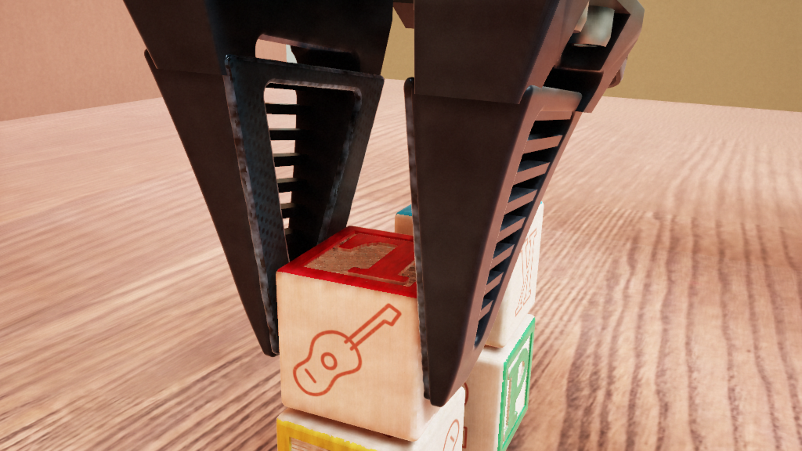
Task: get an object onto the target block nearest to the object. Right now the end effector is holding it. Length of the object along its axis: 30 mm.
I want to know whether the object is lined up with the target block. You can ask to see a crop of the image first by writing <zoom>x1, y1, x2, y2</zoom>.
<zoom>170, 51, 570, 451</zoom>
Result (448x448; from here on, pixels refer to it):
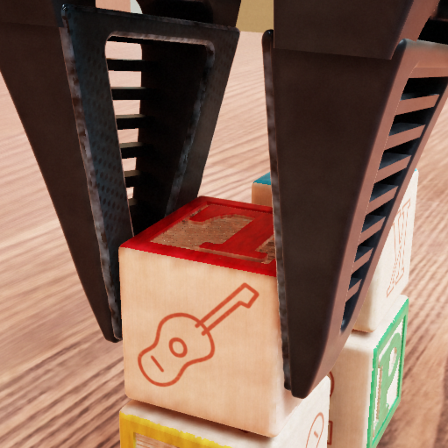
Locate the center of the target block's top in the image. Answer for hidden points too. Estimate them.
[228, 390]
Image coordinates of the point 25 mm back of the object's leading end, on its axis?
[234, 254]
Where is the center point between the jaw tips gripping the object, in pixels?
[219, 343]
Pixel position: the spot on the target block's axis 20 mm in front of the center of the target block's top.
[230, 292]
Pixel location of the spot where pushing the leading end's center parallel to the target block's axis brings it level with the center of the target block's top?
[233, 386]
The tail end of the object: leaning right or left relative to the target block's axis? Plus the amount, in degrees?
Left, 1°
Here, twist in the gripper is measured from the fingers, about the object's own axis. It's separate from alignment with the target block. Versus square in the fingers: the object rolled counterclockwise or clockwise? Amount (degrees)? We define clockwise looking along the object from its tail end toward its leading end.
Counterclockwise, 2°
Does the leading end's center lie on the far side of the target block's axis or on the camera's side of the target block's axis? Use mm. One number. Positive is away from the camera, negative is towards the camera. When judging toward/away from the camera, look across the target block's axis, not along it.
+1.3
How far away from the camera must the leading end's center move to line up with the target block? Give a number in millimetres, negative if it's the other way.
-1.3
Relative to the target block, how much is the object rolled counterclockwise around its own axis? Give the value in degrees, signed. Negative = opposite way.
+3
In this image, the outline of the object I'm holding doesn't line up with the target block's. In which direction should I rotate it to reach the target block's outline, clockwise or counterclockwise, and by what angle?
Clockwise, 3°.
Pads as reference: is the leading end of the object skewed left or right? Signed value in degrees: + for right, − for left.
+1
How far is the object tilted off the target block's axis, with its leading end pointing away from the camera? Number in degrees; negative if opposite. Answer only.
+1
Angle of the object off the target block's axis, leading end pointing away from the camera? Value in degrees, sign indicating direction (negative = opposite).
+1
